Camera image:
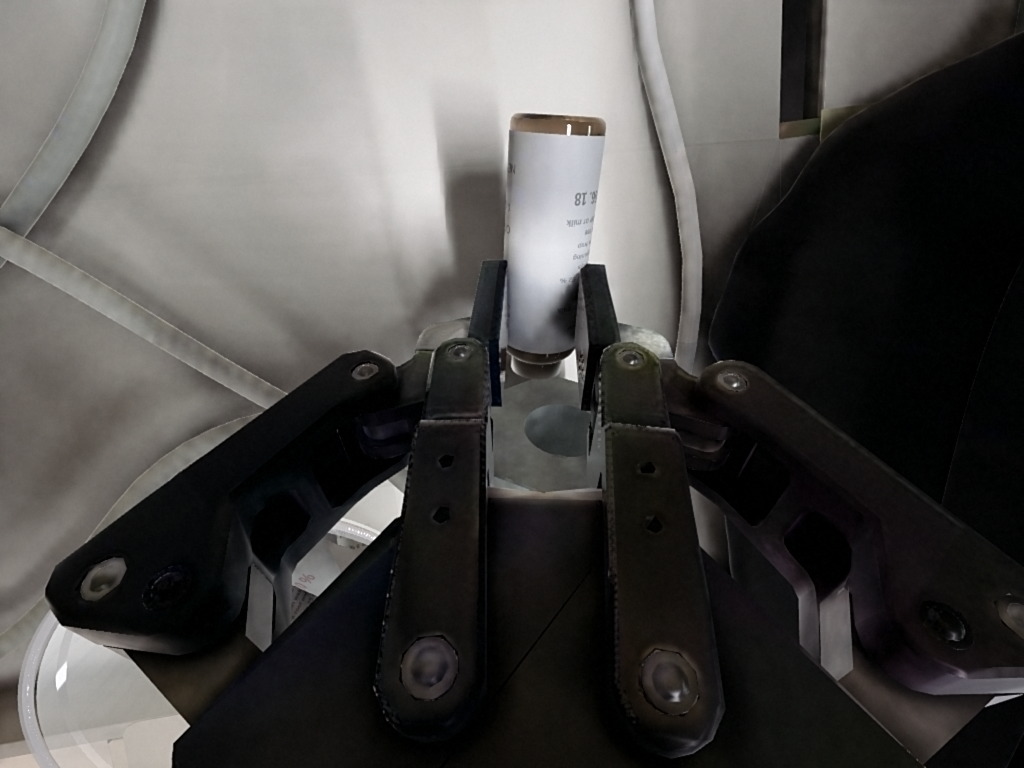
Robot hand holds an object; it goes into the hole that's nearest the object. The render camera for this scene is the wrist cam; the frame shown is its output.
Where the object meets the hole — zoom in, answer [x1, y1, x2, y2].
[290, 130, 800, 640]
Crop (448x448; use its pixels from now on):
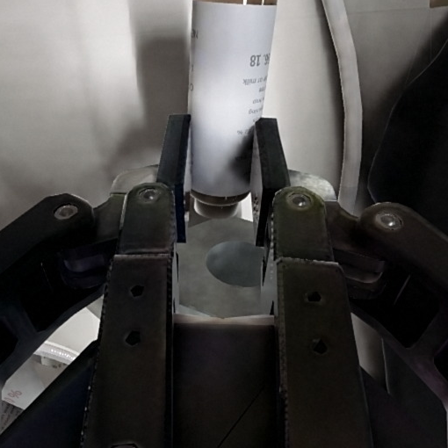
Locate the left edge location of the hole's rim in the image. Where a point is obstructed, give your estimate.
(205, 257)
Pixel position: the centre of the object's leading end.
(216, 208)
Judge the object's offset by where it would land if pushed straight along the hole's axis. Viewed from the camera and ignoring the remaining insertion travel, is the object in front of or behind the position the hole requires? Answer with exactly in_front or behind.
behind
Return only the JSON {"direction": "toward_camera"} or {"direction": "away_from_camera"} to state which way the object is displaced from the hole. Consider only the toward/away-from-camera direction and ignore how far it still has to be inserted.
{"direction": "away_from_camera"}
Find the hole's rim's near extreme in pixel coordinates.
(238, 286)
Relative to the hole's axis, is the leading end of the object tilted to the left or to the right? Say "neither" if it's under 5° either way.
neither
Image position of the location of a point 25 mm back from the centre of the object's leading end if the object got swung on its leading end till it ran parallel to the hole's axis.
(222, 144)
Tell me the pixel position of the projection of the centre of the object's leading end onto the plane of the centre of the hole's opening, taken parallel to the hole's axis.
(213, 234)
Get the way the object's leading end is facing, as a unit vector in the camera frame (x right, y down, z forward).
[-0.05, 0.86, 0.51]
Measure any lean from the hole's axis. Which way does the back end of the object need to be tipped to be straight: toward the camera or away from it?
The back end needs to be tipped toward the camera.
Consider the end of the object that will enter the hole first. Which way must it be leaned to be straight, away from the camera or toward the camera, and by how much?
Away from the camera, 4°
